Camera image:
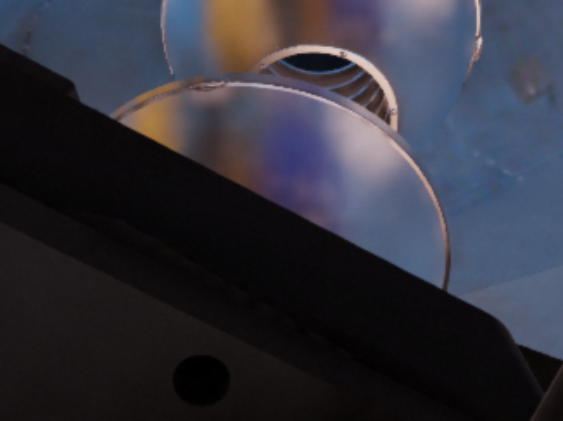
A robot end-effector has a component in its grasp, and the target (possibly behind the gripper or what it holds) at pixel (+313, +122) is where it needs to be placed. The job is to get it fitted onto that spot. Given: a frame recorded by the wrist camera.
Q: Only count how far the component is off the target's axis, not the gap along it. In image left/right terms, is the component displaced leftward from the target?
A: Yes
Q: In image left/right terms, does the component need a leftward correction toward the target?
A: No
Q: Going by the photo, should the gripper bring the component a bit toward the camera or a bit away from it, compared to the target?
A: A bit toward the camera, 17.8 mm.
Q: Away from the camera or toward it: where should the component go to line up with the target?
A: Toward it
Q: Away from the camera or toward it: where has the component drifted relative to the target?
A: Away from it
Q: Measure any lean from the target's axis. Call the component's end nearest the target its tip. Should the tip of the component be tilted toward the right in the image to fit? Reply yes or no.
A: no
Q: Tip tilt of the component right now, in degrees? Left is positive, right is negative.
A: -1.5°
